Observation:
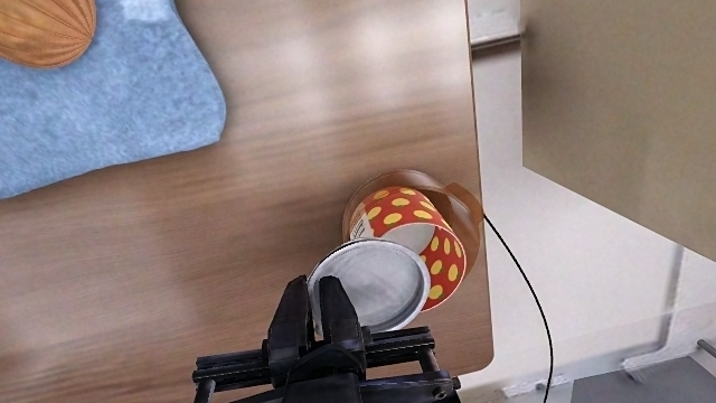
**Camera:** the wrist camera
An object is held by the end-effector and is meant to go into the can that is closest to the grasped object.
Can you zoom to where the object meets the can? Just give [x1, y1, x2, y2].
[250, 83, 570, 403]
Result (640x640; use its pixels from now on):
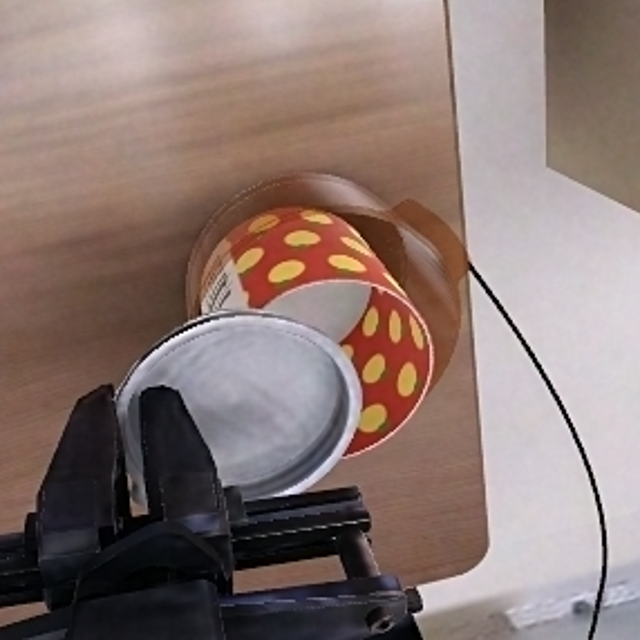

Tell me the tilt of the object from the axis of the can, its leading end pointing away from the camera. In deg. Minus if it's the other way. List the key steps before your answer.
If it were straight, the object would be seen about 37° from end-on
It's seen about 42° from end-on
Its tail end leans 42 - 37 = 5° further from the camera, so its leading end points nearer to the camera
So: -5

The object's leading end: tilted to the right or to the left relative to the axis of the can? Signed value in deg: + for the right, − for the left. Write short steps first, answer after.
Leading end at (233, 398)
10 mm back along its center line: (240, 423)
If it were straight, that would be at (239, 421)
The difference has a component of 0.0 px to the right
At about 3.86 px/mm, that's 0.0 / 3.86 = 0.0 mm
Its tail end leans asin(0.0 / 10) = 0° that way
So: 0

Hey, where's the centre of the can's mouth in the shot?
(327, 376)

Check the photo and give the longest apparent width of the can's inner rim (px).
213 px

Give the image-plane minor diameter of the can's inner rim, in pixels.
172 px

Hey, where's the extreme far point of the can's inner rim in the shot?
(352, 454)

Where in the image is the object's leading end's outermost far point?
(262, 471)

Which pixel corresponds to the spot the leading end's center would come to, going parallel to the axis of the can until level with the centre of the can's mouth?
(231, 387)
